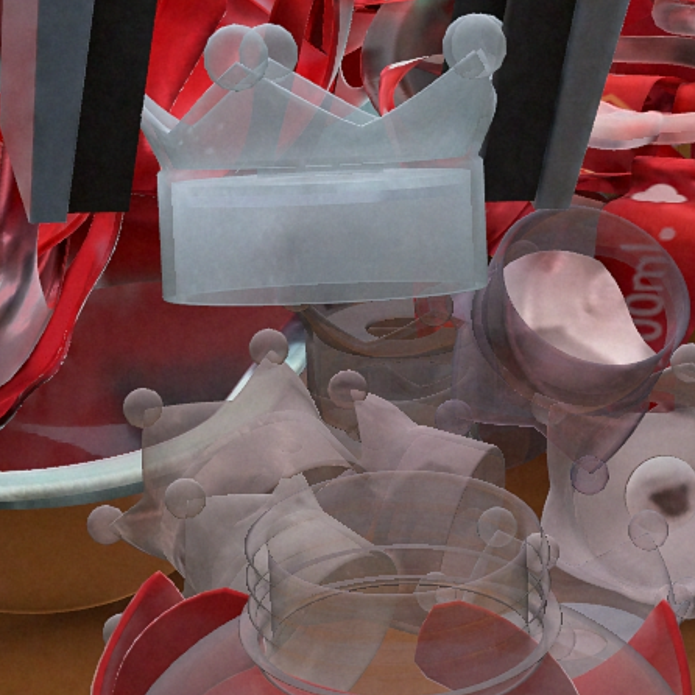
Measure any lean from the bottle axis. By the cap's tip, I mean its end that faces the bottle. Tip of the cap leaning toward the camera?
Yes
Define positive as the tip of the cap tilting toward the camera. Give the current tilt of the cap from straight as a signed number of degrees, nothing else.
20
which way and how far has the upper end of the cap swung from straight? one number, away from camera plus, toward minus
+20°
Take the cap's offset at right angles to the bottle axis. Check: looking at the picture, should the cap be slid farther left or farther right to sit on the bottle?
Farther right
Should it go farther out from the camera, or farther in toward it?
Farther out from the camera, 7.2 mm.
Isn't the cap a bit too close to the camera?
Yes
